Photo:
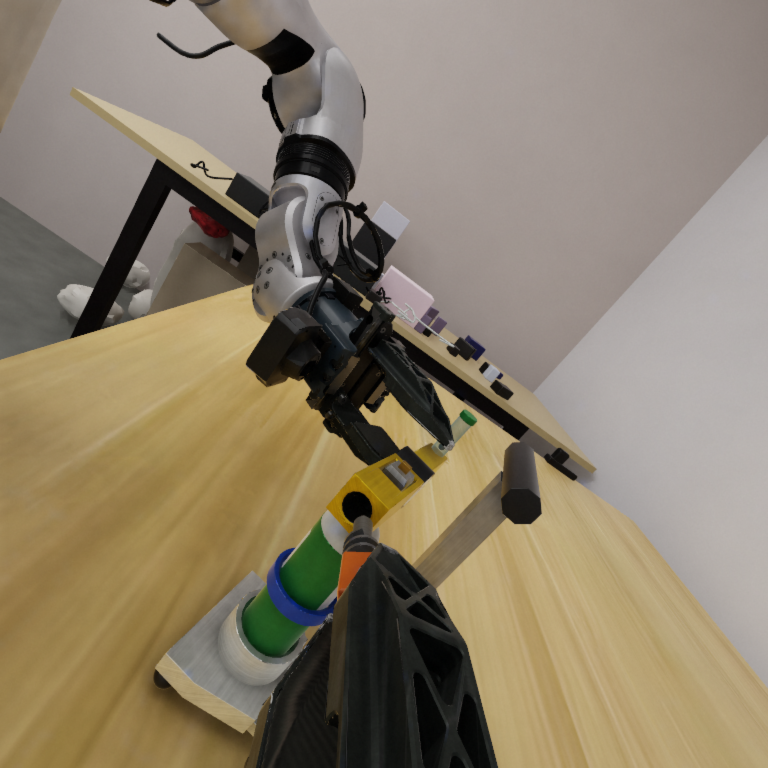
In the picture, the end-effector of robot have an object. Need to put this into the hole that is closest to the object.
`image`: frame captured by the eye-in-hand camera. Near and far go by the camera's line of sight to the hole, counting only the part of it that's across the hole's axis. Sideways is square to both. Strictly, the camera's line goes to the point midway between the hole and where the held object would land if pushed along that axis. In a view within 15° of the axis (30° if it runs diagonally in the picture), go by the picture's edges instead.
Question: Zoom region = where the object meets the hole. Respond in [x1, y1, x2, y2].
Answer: [290, 470, 420, 600]
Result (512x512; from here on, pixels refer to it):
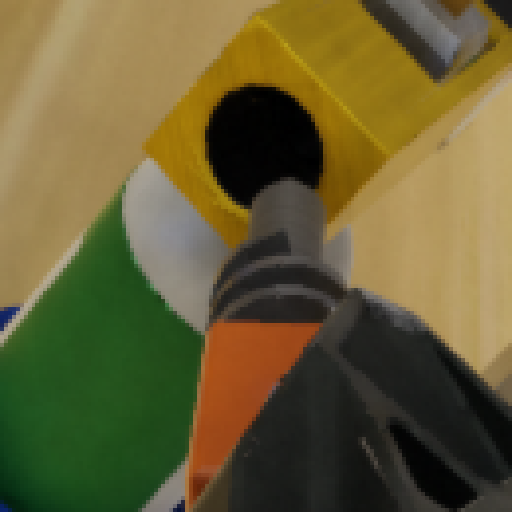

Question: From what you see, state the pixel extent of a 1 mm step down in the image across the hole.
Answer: 10.5

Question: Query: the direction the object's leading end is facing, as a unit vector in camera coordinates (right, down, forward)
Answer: [0.00, -0.27, 0.96]

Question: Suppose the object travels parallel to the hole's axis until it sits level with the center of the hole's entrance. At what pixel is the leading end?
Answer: [308, 175]

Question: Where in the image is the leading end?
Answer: [290, 188]

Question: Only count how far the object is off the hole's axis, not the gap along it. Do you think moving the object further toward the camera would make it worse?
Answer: Yes

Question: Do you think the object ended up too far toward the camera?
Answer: Yes

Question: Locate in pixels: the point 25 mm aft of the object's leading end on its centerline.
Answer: [275, 366]

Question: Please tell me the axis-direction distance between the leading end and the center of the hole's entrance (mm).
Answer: 3.9 mm

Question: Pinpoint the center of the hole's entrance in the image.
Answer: [262, 151]

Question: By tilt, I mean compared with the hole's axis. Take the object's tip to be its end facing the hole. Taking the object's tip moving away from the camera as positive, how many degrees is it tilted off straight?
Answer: 11°

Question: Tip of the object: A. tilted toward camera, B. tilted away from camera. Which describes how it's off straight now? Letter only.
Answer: B

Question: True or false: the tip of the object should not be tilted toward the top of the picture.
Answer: True

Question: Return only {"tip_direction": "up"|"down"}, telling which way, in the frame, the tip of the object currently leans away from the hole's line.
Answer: {"tip_direction": "up"}

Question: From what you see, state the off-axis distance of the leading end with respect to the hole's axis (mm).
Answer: 5.3 mm
